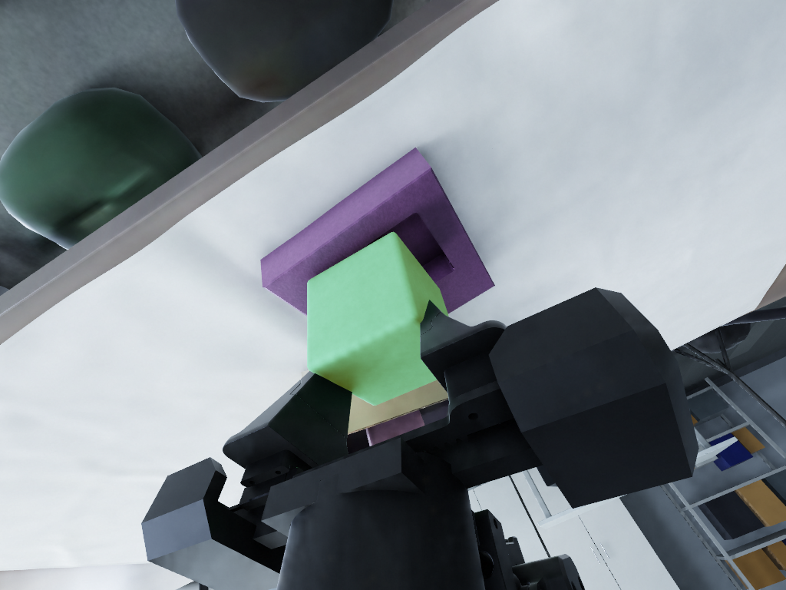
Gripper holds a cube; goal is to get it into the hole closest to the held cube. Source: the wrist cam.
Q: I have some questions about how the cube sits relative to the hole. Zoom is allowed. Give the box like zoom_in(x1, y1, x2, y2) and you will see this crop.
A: zoom_in(230, 140, 510, 420)
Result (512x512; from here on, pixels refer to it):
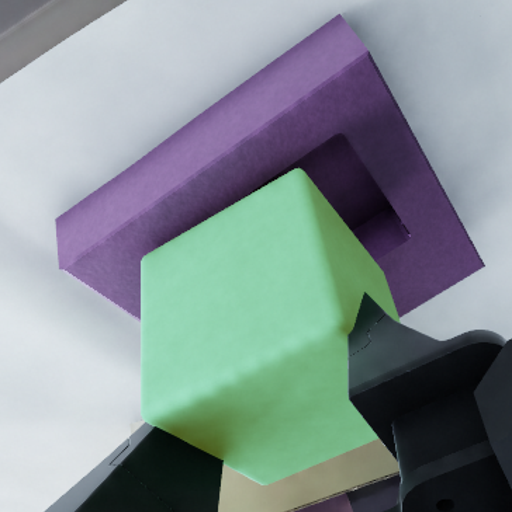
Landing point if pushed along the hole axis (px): [262, 248]
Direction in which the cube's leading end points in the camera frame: [-0.16, -0.74, 0.66]
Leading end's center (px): [268, 264]
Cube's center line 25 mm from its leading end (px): [278, 321]
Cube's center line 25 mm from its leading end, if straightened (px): [289, 318]

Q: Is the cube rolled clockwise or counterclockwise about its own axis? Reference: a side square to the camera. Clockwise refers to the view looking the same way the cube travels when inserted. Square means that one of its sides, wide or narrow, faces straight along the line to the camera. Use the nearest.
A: Counterclockwise
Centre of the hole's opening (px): [305, 238]

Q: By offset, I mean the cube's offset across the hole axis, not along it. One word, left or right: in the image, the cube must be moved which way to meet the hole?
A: right

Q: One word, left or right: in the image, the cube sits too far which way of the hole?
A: left

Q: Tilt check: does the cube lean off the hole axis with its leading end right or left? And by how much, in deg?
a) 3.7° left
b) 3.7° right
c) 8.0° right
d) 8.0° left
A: c
